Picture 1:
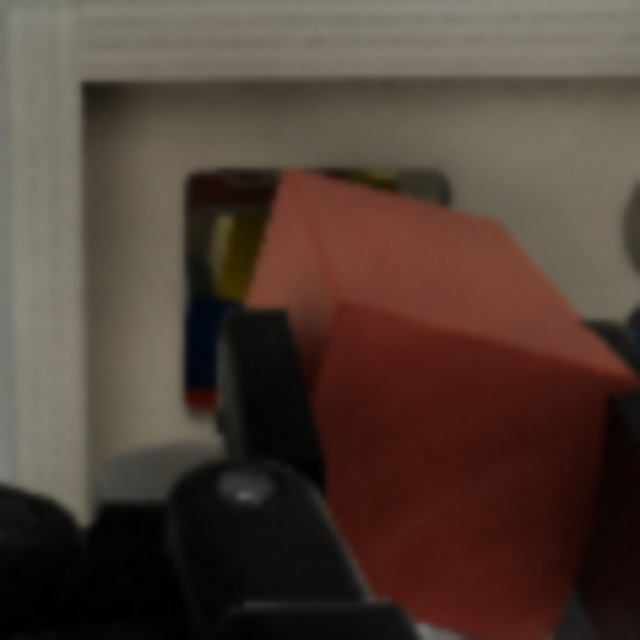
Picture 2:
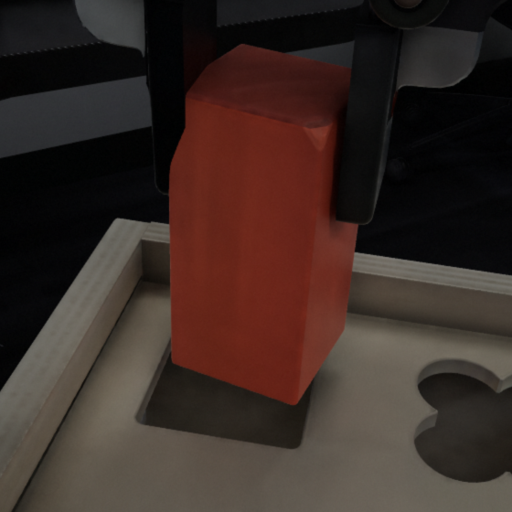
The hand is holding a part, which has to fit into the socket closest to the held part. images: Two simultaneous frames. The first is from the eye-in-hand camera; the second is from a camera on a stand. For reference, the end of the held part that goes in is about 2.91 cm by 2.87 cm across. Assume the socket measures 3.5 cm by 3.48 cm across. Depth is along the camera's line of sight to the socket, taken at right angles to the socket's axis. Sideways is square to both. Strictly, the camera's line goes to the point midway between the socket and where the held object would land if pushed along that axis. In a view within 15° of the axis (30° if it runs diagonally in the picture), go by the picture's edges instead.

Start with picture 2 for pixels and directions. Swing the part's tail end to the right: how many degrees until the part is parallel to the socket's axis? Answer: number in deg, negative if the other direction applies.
1
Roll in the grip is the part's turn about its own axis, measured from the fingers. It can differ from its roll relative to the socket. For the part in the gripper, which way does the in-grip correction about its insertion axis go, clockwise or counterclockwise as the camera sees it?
counterclockwise
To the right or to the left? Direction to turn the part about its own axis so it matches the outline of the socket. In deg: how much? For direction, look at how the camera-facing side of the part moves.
right, 14°
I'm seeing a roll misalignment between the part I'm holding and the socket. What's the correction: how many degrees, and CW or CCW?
14° CCW
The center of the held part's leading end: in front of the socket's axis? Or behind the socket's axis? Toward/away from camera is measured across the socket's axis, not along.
behind
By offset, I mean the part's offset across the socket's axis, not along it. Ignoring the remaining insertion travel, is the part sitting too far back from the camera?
Yes.
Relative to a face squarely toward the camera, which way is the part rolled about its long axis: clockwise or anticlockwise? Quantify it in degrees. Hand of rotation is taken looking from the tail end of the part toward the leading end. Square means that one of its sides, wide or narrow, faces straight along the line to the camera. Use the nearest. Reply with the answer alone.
clockwise, 23°
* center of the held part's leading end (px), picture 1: (361, 298)
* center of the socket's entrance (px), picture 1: (313, 298)
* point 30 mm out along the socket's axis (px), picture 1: (342, 370)
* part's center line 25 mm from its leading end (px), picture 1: (389, 361)
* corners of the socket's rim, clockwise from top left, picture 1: (183, 171), (449, 169), (438, 421), (182, 421)
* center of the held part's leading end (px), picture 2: (260, 347)
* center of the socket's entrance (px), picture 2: (233, 381)
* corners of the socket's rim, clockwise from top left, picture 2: (177, 322), (321, 345), (299, 450), (132, 422)
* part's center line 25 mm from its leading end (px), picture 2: (266, 249)
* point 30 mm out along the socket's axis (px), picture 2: (239, 268)
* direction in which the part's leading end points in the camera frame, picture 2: [-0.07, 0.81, 0.58]
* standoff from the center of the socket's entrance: 8.7 mm
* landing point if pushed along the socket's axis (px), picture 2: (258, 377)
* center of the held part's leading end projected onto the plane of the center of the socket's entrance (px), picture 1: (352, 279)
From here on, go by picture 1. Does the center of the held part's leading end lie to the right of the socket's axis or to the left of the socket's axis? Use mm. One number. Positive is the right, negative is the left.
5.8
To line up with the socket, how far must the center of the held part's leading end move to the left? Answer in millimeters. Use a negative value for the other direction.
5.8
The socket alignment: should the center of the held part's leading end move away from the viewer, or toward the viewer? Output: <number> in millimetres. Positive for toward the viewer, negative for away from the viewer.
-0.1
